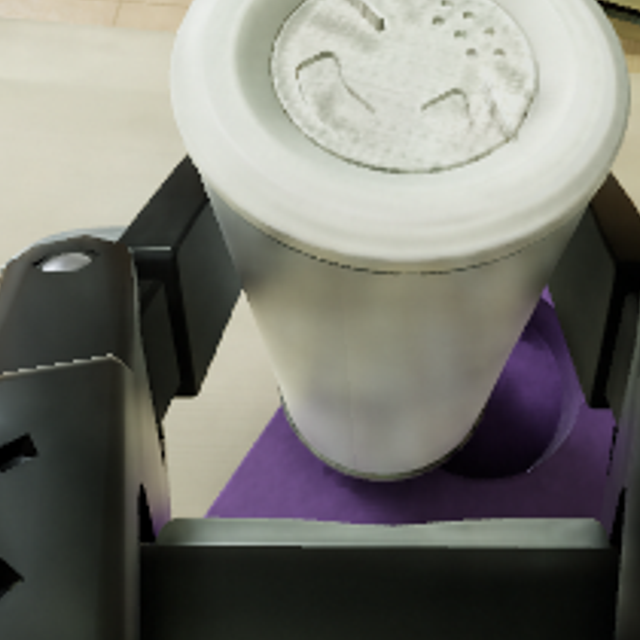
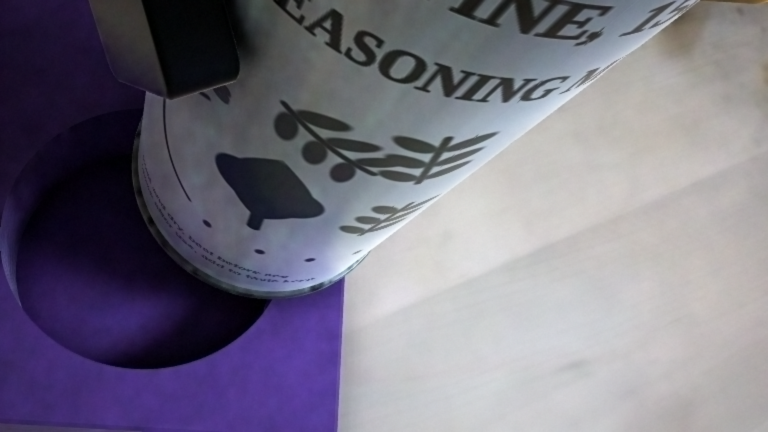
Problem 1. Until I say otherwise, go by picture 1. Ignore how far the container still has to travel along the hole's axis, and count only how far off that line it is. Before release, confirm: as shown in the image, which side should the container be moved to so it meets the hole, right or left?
Right
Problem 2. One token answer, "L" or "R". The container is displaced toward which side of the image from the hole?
L
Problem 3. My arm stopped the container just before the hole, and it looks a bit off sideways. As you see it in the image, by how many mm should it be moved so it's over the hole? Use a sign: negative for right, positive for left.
-24.3 mm
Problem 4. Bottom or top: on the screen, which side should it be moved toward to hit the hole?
top
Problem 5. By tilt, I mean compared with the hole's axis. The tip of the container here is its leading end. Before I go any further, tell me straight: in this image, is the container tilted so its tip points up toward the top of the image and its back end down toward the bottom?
No
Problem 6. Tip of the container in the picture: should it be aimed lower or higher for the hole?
higher
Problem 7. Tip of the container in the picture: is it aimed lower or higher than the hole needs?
lower
